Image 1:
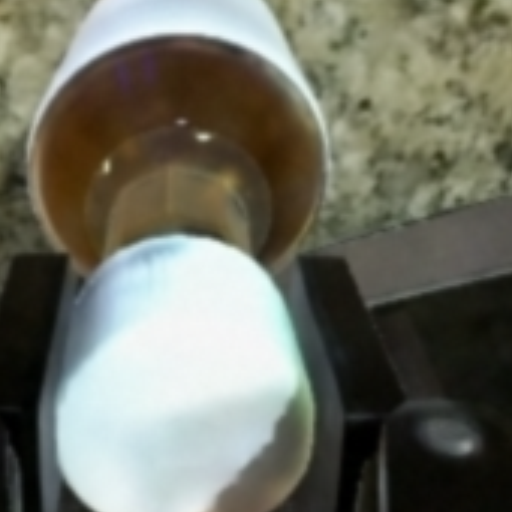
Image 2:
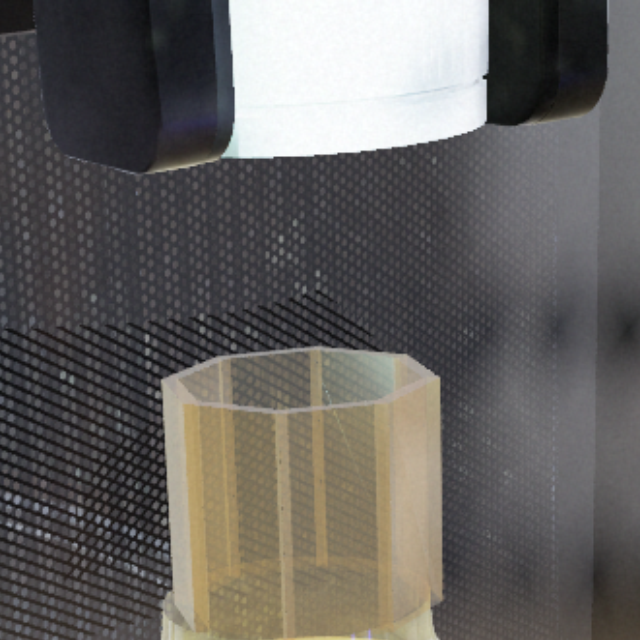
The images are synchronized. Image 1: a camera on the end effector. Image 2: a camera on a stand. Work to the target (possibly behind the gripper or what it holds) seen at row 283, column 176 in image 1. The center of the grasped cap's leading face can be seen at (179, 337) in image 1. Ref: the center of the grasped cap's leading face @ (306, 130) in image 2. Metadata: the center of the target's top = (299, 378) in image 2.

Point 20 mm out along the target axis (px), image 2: (291, 156)
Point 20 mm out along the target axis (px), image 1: (176, 348)
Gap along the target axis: 23 mm
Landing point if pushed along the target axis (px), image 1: (178, 264)
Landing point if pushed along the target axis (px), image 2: (315, 385)
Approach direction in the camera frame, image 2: [0.06, 0.95, 0.32]
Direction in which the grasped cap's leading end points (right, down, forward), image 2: [0.07, 0.94, 0.33]
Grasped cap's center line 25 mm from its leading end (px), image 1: (183, 451)
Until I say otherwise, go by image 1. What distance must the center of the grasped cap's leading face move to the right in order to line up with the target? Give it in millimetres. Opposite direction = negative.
0
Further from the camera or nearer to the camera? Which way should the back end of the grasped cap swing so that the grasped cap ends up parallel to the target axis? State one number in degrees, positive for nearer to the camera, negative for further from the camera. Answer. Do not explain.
-0.5
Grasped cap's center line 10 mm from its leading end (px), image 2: (301, 10)
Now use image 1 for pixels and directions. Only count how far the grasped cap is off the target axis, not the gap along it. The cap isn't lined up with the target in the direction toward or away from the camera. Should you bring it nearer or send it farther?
Farther
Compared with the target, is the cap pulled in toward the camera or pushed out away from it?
Pulled in
